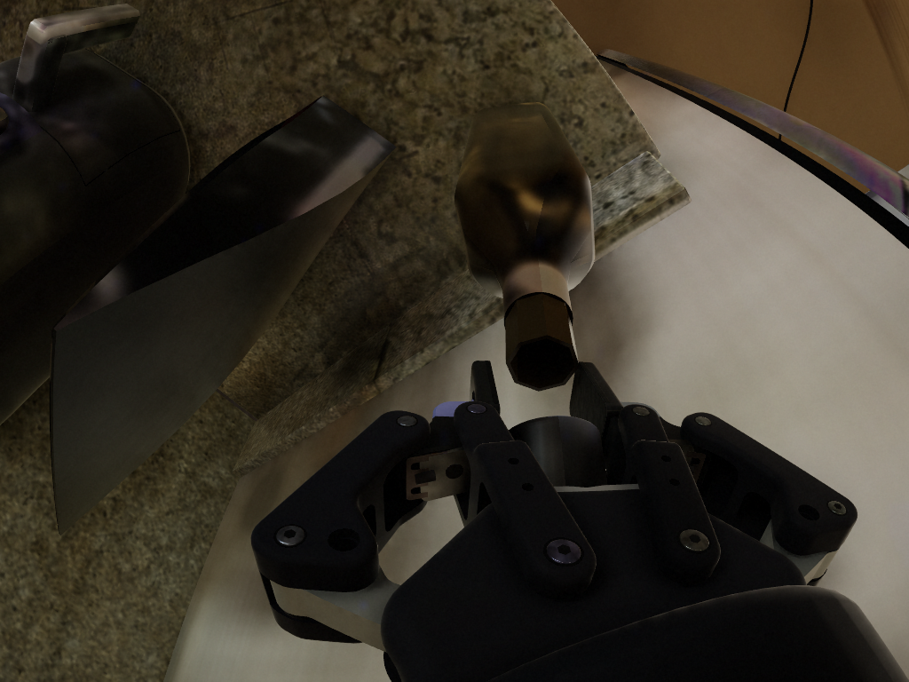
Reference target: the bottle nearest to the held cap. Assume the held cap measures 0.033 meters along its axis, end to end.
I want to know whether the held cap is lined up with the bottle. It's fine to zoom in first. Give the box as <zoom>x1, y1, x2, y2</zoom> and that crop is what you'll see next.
<zoom>460, 320, 690, 550</zoom>
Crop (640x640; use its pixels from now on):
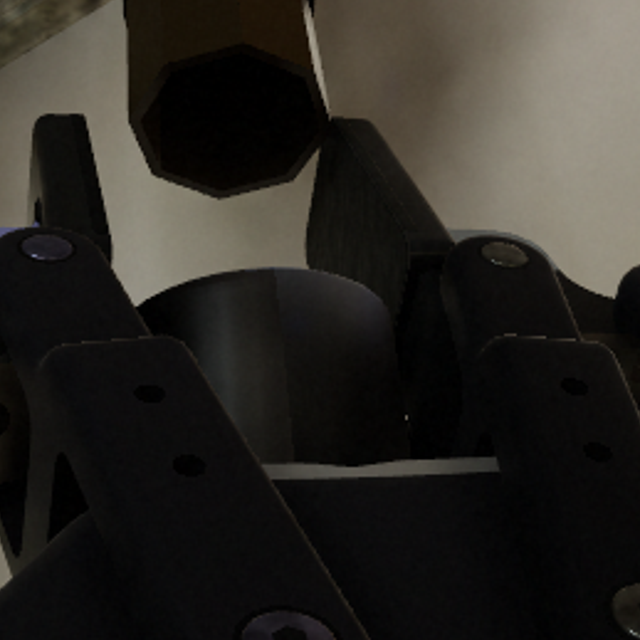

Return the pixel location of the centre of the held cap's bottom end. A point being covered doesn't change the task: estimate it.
(250, 330)

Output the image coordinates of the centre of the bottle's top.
(231, 126)

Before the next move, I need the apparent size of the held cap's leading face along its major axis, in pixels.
280

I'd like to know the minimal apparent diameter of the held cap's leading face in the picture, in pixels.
125

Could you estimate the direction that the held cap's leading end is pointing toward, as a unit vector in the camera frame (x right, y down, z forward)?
[0.02, -0.78, 0.63]

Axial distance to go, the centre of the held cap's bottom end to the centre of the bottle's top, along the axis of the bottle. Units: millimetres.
29.9 mm

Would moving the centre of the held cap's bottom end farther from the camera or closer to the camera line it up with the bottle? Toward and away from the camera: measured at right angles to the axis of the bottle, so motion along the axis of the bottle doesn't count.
Closer

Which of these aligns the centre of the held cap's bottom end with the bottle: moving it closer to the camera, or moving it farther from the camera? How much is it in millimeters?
3.7 mm closer

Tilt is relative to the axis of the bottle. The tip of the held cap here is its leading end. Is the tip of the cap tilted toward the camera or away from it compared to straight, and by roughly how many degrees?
Toward the camera, 13°

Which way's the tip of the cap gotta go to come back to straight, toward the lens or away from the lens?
Away

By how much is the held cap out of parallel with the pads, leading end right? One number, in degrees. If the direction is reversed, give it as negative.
0

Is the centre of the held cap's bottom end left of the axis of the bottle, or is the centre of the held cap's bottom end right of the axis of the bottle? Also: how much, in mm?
0.1 mm right
